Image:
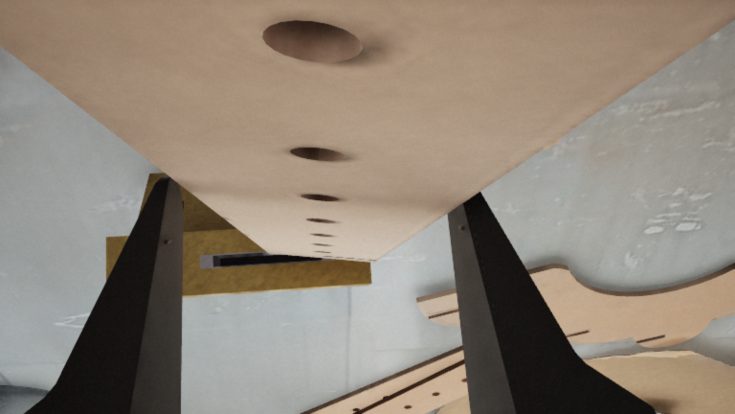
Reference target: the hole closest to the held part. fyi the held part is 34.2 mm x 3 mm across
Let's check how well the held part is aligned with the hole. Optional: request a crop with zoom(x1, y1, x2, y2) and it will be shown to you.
zoom(140, 20, 510, 390)
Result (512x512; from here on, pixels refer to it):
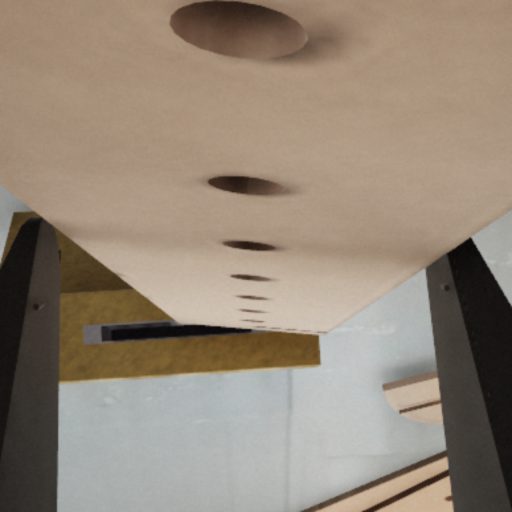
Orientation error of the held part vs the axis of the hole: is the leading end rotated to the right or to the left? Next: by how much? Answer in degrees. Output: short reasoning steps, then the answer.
Leading end at (252,322)
50 mm back along its center line: (251,303)
If it were straight, that would be at (244,301)
The difference has a component of 7.1 px to the right
At about 5.7 px/mm, that's 7.1 / 5.7 = 1.2 mm
Its rear end leans asin(1.2 / 50) = 1° that way, so its leading end points to the left
Final answer: 1 deg left
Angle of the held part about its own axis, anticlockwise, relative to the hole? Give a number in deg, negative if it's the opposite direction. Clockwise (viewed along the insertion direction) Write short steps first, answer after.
Across its leading end, its midline runs from (179,316) to (325,329)
Matched to the hole, that would run from (178,327) to (325,318)
So it's rolled about 9° clockwise
Final answer: -9
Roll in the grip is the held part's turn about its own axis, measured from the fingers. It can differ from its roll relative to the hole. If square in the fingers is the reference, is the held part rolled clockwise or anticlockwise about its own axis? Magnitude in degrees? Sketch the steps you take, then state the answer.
Across its leading end, its midline runs from (179,316) to (325,329)
Square in the fingers, that would run from (178,326) to (325,318)
So it's rolled about 8° clockwise
Final answer: 8 deg clockwise
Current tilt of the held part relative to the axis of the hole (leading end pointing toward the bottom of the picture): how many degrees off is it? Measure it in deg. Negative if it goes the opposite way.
0
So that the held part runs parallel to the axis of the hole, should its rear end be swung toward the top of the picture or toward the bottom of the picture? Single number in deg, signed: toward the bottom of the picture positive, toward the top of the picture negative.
0
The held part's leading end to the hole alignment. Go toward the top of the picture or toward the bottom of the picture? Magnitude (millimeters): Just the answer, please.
1.5 mm down
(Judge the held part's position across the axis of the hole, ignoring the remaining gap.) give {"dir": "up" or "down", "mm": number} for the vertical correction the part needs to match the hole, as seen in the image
{"dir": "down", "mm": 1.5}
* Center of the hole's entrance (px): (176,329)
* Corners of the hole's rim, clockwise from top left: (101,326), (251,316), (251,331), (101,341)
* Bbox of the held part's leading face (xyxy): [178, 309, 326, 335]
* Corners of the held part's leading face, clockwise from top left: (179,309), (326,322), (325,335), (178,322)
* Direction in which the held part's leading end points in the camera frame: [-0.07, 0.14, 0.99]
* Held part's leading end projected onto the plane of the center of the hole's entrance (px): (252,322)
